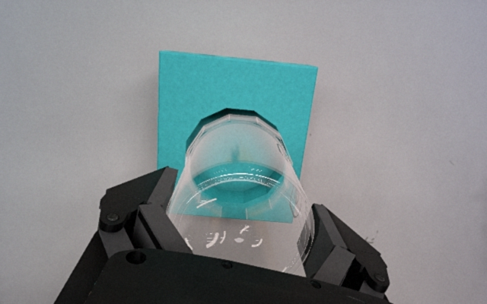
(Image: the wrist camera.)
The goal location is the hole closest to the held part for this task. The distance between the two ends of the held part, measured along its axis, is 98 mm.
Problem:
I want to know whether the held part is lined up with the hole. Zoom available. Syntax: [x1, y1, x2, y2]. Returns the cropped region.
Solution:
[120, 40, 350, 270]
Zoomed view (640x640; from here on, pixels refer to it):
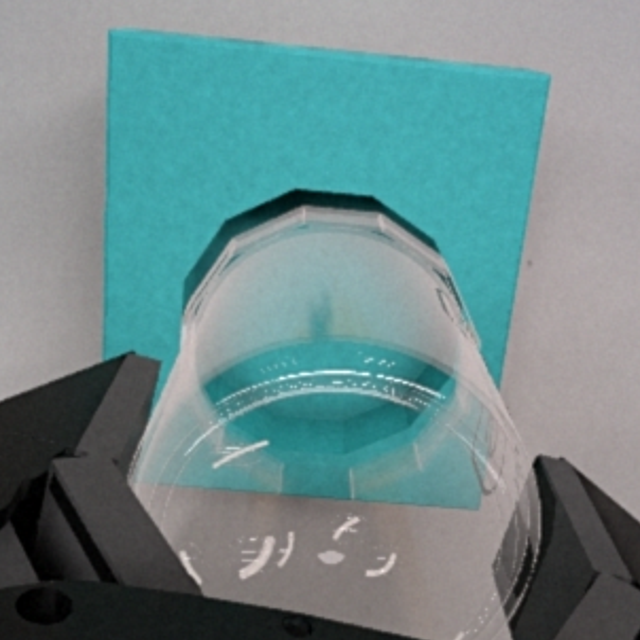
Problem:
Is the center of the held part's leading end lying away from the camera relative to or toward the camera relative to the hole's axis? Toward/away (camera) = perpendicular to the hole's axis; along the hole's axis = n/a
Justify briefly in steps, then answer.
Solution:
Leading end at (328, 345), hole at (320, 328)
Gap along the axis ≈ 4.2 mm
Pushed straight in, it lands at (328, 339)
Its miss has a component of 11.4 px away from the camera
Scale that way ≈ 3.46 px/mm
Offset = 11.4 / 3.46 = 3.3 mm
Final answer: away
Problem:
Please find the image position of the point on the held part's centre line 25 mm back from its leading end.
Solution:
(328, 381)
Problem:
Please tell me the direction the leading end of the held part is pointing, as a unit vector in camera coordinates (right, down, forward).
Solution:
[-0.02, -0.31, 0.95]
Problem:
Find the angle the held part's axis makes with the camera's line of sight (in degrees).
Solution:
20°
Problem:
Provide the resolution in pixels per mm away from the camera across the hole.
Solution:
3.5
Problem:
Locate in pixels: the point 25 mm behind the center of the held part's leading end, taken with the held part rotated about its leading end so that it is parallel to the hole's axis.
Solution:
(328, 381)
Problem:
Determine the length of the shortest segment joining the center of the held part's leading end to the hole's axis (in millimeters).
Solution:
3.9 mm
